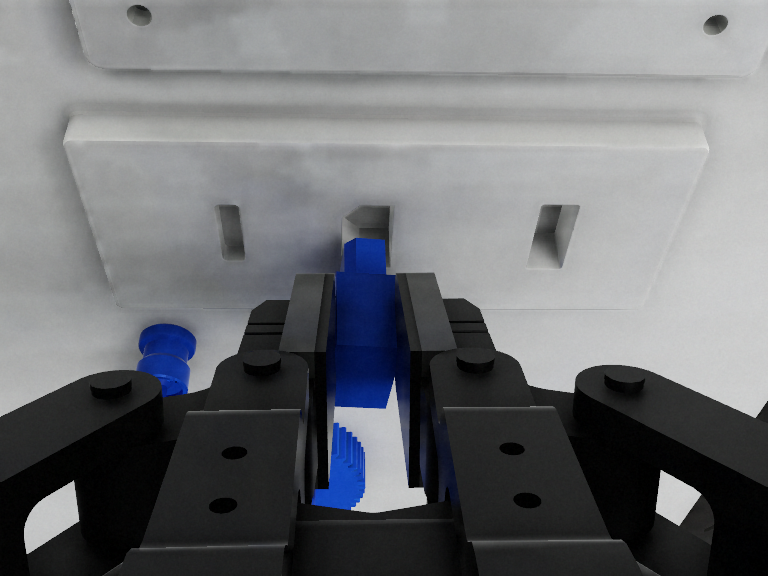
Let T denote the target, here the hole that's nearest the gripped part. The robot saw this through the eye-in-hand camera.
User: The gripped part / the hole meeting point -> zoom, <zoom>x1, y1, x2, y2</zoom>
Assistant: <zoom>220, 170, 490, 440</zoom>
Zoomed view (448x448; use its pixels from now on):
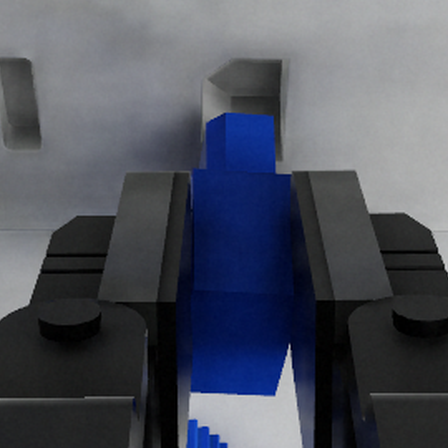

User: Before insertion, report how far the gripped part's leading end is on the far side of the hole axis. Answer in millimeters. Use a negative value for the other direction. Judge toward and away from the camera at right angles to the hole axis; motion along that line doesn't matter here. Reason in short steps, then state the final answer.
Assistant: Leading end at [232, 158], hole at [244, 112]
Gap along the axis ≈ 4.0 mm
Pushed straight in, it lands at [232, 133]
Its miss has a component of 20.0 px to the far side
Scale that way ≈ 5.39 px/mm
Offset = 20.0 / 5.39 = 3.7 mm
Answer: 3.7

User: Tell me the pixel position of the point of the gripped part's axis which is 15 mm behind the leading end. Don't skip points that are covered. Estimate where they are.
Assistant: [234, 259]

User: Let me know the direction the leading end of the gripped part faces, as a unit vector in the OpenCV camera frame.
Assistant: [-0.03, -0.79, 0.61]
